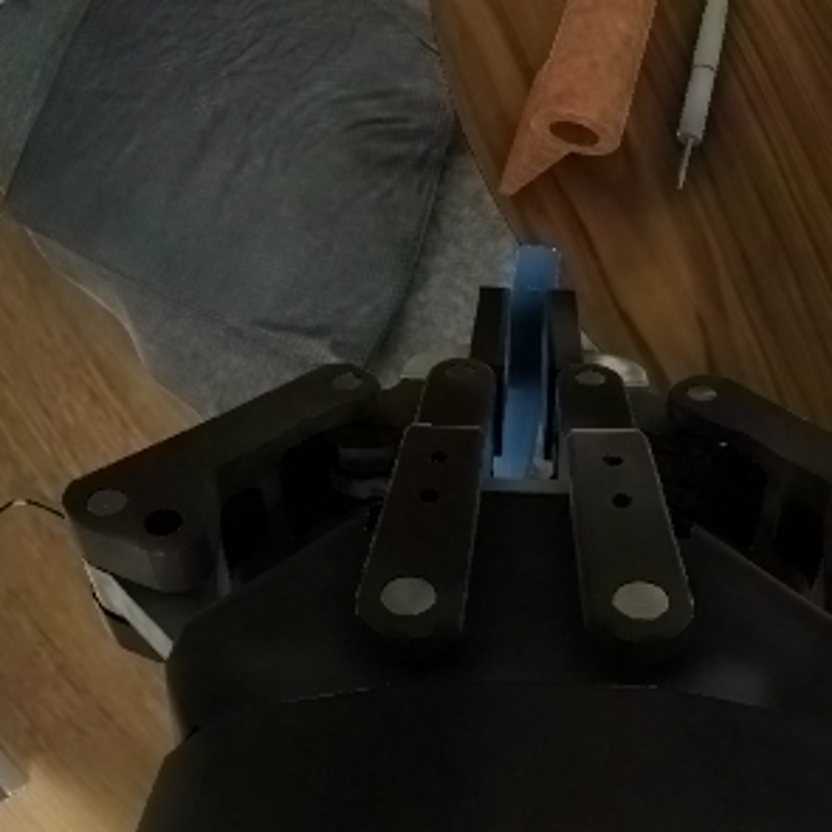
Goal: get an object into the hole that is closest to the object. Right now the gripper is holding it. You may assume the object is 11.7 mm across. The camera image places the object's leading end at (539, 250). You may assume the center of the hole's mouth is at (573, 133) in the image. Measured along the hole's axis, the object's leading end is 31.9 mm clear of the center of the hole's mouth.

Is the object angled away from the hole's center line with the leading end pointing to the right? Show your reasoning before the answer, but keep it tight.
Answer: Leading end at (539, 250)
50 mm back along its center line: (513, 459)
If it were straight, that would be at (479, 452)
The difference has a component of 35.1 px to the right
At about 4.42 px/mm, that's 35.1 / 4.42 = 7.9 mm
Its tail end leans asin(7.9 / 50) = 9° that way, so its leading end points to the left
Answer: No

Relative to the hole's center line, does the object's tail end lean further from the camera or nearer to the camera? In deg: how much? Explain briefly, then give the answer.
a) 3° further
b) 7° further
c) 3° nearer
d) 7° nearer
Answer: If it were straight, the object would be seen about 75° from end-on
It's seen about 78° from end-on
Its tail end leans 78 - 75 = 3° further from the camera, so its leading end points nearer to the camera
Answer: a
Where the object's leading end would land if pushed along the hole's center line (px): (573, 133)
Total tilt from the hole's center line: 10°
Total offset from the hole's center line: 0.1 mm
